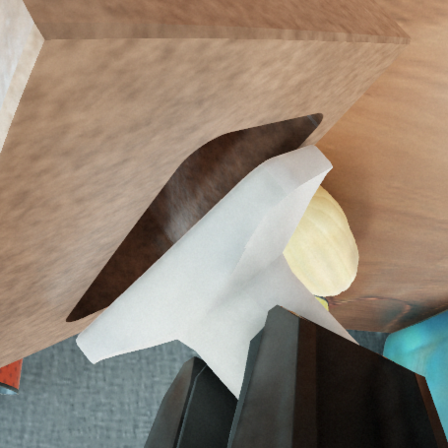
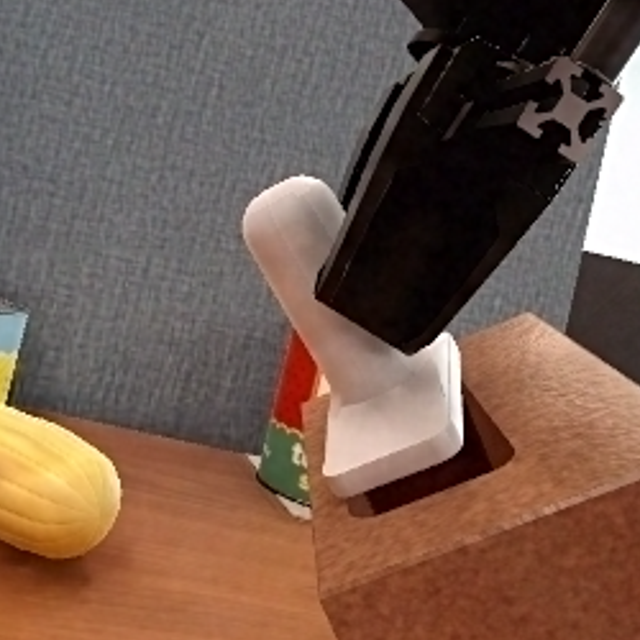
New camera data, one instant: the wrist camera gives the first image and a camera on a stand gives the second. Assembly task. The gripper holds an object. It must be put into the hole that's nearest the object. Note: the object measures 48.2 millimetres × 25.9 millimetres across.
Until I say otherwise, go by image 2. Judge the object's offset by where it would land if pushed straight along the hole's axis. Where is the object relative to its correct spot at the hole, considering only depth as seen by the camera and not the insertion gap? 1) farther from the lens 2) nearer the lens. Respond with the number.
1

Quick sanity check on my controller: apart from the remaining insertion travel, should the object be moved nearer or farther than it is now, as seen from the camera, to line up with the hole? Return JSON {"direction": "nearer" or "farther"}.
{"direction": "nearer"}

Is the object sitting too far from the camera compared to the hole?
Yes

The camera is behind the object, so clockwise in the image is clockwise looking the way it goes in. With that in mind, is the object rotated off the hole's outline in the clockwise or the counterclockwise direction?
It's rotated off in the clockwise direction.

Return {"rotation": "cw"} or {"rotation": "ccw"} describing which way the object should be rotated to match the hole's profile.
{"rotation": "ccw"}

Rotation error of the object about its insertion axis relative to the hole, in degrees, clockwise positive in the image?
+14.2

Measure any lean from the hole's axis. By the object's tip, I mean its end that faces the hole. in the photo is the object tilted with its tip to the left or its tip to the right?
right

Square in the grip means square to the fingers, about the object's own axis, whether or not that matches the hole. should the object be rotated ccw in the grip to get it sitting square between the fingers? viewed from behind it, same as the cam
yes
